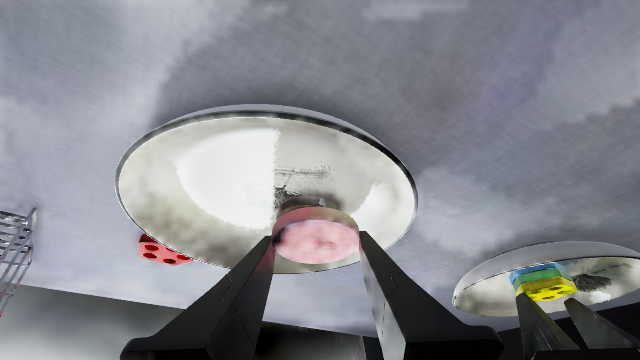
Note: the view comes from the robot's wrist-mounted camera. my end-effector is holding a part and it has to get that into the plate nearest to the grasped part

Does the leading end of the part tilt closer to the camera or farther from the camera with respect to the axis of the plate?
Farther

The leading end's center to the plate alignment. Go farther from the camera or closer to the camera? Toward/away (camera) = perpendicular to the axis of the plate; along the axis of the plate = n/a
Farther

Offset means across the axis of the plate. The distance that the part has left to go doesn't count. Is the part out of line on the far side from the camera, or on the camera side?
On the camera side, 27.9 mm.

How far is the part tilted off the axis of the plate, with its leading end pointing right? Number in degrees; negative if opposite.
0
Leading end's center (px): (315, 231)
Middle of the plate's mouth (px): (273, 221)
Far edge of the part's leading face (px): (312, 252)
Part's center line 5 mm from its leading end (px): (315, 239)
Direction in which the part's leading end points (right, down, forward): [-0.01, -0.75, 0.66]
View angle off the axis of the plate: 60 deg
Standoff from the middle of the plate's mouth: 21.1 mm
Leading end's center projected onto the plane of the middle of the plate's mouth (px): (315, 198)
